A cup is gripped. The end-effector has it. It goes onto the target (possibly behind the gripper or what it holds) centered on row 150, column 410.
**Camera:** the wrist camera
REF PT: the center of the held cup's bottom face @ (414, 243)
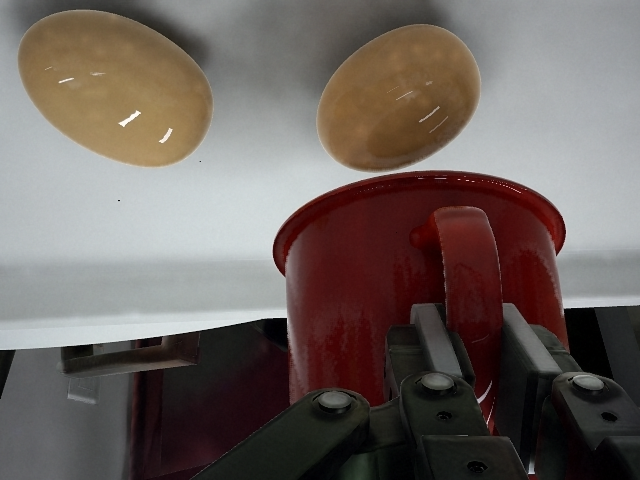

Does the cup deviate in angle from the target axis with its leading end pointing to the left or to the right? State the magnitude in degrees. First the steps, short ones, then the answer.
Leading end at (414, 243)
10 mm back along its center line: (417, 271)
If it were straight, that would be at (418, 271)
The difference has a component of 1.7 px to the left
At about 3.18 px/mm, that's 1.7 / 3.18 = 0.5 mm
Its tail end leans asin(0.5 / 10) = 3° that way, so its leading end points to the right
So: right, 3°
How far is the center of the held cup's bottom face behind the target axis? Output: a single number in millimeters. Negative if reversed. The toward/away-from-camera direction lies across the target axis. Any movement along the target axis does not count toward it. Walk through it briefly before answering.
Leading end at (414, 243), target at (410, 150)
Gap along the axis ≈ 29.9 mm
Pushed straight on, it lands at (402, 167)
Its miss has a component of 15.6 px away from the viewer
Scale that way ≈ 1.68 px/mm
Offset = 15.6 / 1.68 = 9.3 mm
So: 9.3
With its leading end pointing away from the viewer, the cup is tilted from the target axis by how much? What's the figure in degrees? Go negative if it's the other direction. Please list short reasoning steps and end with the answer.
Leading end at (414, 243)
10 mm back along its center line: (417, 271)
If it were straight, that would be at (418, 271)
The difference has a component of 0.2 px away from the viewer
At about 1.36 px/mm, that's 0.2 / 1.36 = 0.1 mm
Its tail end leans asin(0.1 / 10) = 1° that way, so its leading end points toward the viewer
So: -1
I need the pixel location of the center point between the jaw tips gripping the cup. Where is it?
(458, 341)
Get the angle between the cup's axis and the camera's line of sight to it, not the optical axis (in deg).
63°
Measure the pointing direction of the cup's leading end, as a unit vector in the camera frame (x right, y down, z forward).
[-0.02, -0.89, 0.46]
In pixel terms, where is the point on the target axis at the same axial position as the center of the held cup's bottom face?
(423, 228)
